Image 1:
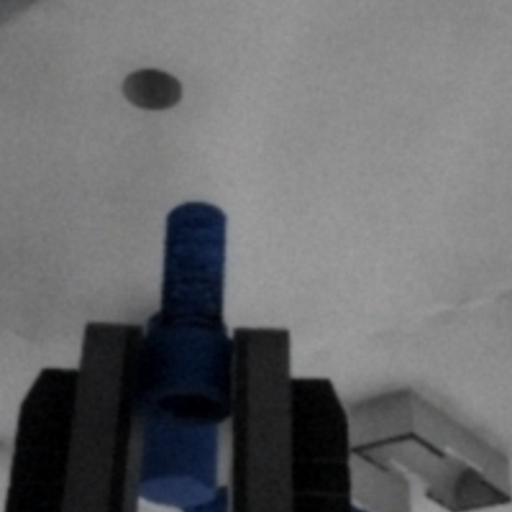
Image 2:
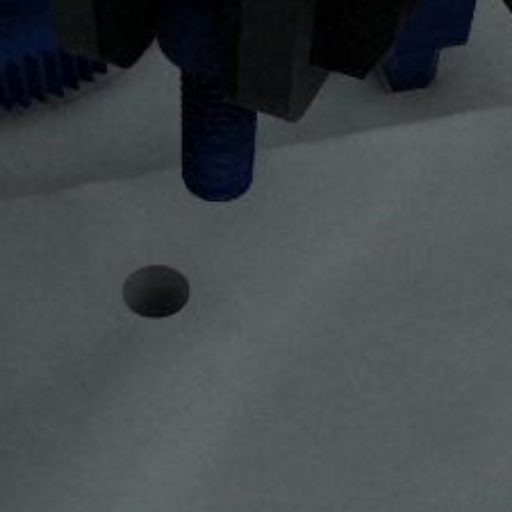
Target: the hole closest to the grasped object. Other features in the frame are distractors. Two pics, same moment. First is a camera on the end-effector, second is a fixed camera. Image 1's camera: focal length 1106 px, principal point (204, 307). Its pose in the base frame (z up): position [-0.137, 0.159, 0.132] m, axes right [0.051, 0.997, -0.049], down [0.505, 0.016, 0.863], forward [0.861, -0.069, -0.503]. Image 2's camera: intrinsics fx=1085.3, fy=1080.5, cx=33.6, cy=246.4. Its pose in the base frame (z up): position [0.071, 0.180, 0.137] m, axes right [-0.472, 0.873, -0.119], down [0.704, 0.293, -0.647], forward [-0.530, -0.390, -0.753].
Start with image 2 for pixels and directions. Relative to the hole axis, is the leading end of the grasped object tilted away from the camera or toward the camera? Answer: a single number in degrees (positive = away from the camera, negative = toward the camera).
0
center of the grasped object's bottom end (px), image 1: (196, 217)
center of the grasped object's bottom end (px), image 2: (217, 176)
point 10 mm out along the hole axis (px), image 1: (147, 143)
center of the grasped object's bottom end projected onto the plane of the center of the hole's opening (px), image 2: (215, 301)
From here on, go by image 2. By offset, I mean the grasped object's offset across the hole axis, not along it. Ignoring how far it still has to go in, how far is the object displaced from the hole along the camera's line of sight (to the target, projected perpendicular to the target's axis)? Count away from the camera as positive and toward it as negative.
-2.1 mm
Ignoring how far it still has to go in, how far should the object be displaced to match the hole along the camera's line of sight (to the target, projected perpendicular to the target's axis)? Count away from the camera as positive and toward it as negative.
+2.1 mm
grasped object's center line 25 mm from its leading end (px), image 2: (217, 2)
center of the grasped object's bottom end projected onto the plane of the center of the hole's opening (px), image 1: (205, 84)
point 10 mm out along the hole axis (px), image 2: (153, 242)
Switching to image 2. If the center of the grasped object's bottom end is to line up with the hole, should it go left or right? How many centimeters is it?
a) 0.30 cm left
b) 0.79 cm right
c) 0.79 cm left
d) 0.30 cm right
c
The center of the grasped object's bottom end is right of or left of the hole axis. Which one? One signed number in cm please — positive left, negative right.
-0.79
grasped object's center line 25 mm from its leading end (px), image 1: (185, 380)
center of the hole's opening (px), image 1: (152, 90)
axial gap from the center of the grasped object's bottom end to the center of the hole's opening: 2.40 cm
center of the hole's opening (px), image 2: (155, 290)
